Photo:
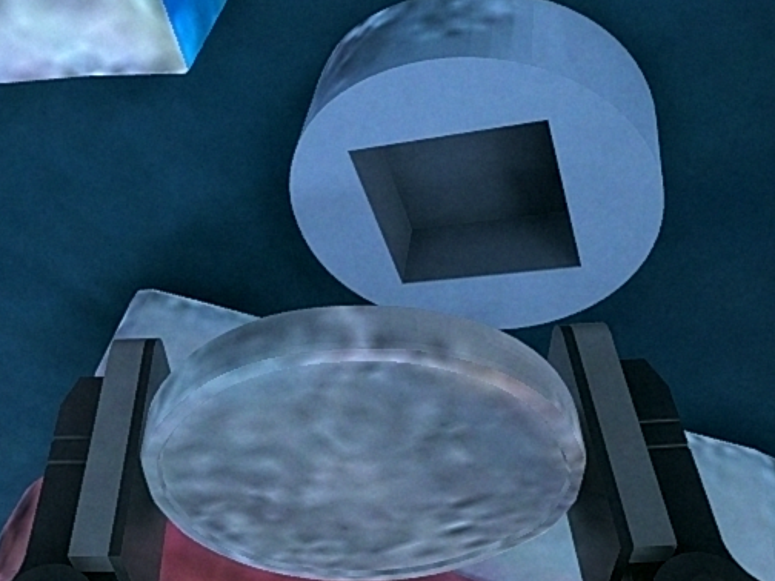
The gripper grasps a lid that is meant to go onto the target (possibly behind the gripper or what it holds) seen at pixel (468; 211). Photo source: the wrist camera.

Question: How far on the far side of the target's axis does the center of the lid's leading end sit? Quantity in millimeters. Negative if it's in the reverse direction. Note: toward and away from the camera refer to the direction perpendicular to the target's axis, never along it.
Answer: 9
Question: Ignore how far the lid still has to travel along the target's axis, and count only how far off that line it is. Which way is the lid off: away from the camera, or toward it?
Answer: away
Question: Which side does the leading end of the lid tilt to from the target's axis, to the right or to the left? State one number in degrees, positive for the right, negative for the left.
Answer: -11
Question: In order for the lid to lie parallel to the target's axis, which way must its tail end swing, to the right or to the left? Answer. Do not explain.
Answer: left
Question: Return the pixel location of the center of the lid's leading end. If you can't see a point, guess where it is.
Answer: (362, 442)
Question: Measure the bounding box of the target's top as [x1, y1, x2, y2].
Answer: [292, 57, 663, 328]
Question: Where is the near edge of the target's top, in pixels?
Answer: (498, 57)
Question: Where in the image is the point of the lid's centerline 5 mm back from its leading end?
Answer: (363, 472)
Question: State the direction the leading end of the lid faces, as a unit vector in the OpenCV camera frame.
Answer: [0.02, -0.74, 0.67]
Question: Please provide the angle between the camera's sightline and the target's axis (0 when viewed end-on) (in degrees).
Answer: 43
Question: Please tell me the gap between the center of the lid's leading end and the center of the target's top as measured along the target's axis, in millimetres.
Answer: 41
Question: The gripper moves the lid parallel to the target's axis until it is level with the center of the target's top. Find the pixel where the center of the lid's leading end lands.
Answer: (400, 241)
